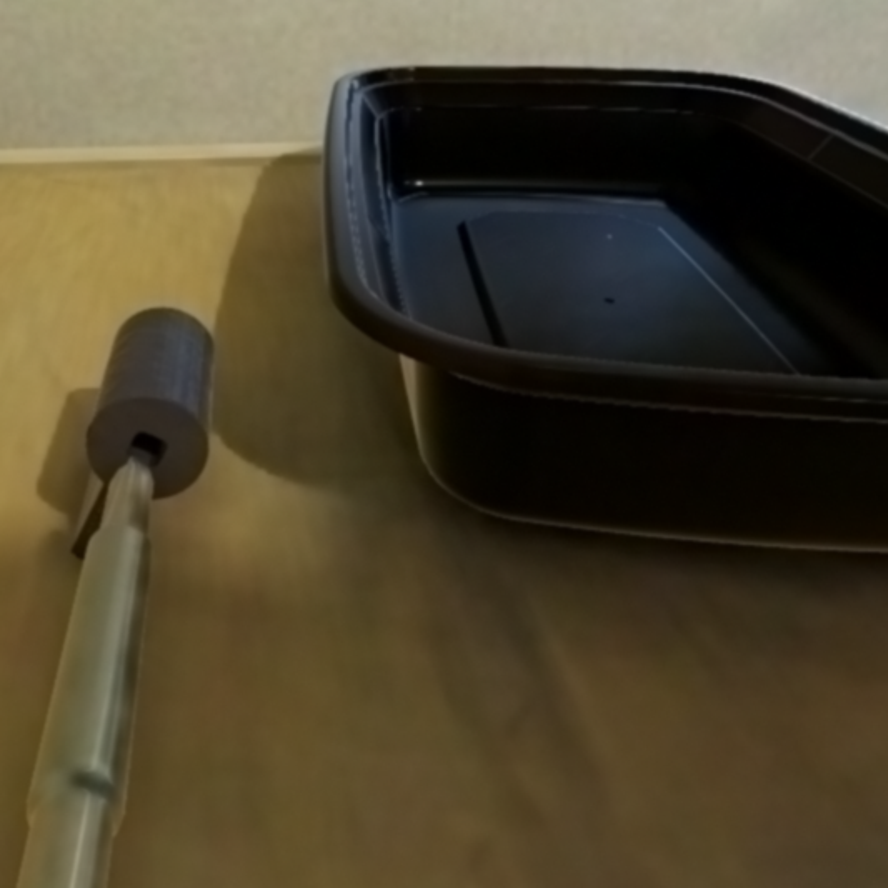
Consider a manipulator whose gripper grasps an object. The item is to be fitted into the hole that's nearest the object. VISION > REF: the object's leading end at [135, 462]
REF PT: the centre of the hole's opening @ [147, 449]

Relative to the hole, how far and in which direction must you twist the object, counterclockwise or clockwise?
Twist it 14° counterclockwise.
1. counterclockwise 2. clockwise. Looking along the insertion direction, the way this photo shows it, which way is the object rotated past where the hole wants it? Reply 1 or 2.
2
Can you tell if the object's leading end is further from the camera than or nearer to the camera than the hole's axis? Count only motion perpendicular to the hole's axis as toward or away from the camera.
nearer
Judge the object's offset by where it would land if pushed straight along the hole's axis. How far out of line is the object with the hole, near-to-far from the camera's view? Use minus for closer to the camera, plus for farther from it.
-8 mm
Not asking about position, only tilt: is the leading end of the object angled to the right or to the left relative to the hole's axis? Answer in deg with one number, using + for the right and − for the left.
-1
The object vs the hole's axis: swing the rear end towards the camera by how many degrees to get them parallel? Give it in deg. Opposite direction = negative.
-9
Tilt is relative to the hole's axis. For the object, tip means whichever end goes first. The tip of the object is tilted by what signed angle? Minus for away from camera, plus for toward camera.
-9°
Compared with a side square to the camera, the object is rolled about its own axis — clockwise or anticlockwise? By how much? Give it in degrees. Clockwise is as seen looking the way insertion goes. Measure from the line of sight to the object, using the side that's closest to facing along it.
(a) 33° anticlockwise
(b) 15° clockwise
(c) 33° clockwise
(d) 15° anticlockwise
c
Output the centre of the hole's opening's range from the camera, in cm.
14.8 cm
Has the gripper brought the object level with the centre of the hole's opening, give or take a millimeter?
no
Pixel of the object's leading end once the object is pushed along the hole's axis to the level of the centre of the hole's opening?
[146, 404]
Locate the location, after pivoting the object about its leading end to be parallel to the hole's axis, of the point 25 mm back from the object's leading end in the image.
[110, 594]
